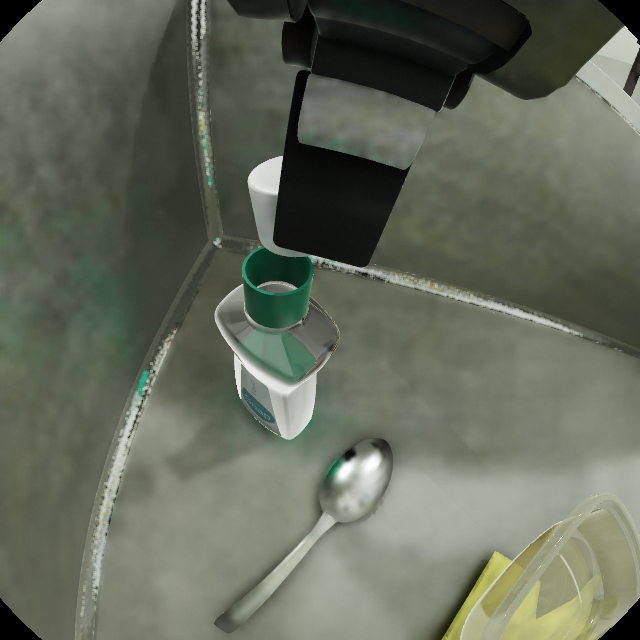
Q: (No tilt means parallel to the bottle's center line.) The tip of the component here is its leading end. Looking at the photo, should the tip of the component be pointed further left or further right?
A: It should be pointed further left.

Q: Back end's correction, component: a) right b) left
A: a

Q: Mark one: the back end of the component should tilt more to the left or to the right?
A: right

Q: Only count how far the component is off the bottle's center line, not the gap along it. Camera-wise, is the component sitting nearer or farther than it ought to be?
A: farther

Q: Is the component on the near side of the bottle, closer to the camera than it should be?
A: No

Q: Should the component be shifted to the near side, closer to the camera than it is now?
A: Yes

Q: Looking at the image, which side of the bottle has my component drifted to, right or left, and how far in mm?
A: Right, 5.4 mm

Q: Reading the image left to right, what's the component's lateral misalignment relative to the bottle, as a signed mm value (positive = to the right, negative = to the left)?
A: +5.4 mm
